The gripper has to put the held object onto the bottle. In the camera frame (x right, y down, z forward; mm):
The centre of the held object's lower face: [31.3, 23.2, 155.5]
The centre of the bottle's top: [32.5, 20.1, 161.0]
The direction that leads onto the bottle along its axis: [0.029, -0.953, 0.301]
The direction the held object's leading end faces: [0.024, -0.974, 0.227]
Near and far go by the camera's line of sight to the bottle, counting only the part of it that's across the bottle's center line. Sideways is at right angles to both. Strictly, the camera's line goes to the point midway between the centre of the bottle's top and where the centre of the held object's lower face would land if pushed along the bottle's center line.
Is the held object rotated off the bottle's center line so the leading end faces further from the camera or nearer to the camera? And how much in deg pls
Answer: Nearer, 4.4°

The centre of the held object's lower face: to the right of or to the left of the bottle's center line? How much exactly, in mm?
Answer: Left, 0.2 mm

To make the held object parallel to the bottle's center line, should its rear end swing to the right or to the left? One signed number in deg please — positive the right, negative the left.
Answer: +0.6

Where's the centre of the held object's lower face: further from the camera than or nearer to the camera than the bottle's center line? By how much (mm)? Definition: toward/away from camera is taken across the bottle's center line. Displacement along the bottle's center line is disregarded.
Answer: Nearer, 4.5 mm
